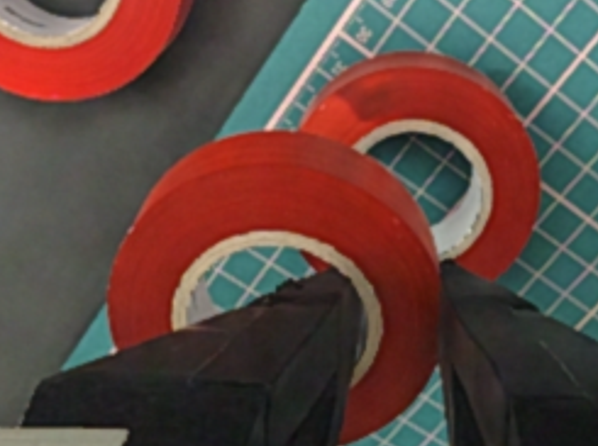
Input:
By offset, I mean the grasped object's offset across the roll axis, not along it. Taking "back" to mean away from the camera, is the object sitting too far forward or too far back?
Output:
too far back

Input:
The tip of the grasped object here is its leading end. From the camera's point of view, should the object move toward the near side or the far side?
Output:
Toward the near side.

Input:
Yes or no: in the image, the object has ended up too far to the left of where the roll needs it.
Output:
Yes

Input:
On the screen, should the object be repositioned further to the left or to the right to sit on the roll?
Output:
It should be repositioned further to the right.
